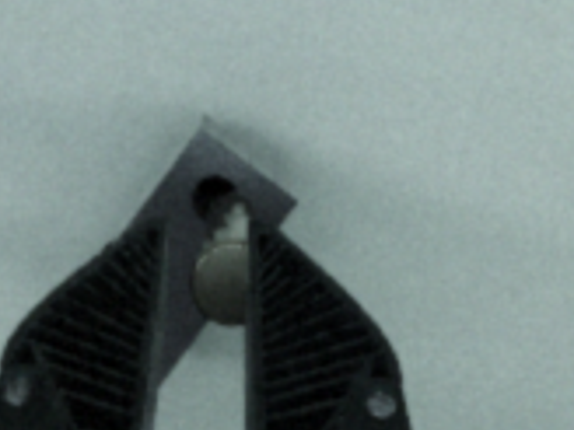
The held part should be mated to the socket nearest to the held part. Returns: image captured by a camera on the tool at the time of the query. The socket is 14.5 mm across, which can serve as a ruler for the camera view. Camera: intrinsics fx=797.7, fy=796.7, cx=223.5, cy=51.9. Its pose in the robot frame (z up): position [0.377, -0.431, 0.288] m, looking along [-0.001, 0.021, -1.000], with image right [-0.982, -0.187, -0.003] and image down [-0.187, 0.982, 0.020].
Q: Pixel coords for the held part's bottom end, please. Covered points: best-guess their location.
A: (231, 216)
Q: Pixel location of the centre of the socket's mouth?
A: (215, 199)
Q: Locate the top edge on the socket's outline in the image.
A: (215, 175)
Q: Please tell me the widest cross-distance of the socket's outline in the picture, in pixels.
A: 48 px
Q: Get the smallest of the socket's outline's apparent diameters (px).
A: 47 px
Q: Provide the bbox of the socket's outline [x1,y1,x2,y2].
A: [191, 175, 239, 223]
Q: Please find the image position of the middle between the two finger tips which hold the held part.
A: (233, 265)
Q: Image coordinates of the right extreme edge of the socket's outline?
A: (239, 199)
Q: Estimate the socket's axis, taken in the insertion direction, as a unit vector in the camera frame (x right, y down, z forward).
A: [0.00, -0.02, 1.00]
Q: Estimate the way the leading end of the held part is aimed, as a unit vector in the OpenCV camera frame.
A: [0.00, -0.01, 1.00]
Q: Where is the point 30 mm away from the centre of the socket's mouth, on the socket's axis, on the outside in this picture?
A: (213, 222)
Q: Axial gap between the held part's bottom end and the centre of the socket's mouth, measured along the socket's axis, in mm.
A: Hard to tell from nearly end-on: roughly 0 to 18 mm. A look from the side would help.
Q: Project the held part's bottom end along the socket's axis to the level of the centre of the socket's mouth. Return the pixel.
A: (231, 206)
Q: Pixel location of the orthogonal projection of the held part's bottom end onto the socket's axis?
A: (214, 209)
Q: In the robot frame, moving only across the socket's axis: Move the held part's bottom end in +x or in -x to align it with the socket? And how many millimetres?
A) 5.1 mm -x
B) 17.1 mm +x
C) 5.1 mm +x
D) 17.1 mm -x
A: C
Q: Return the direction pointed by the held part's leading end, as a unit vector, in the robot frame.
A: [0.00, 0.01, -1.00]
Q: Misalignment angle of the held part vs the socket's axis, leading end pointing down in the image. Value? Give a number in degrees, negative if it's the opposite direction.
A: 0.4
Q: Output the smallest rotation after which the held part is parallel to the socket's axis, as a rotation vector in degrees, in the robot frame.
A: [0, 0, 0]
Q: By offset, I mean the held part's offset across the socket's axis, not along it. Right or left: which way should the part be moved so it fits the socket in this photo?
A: left
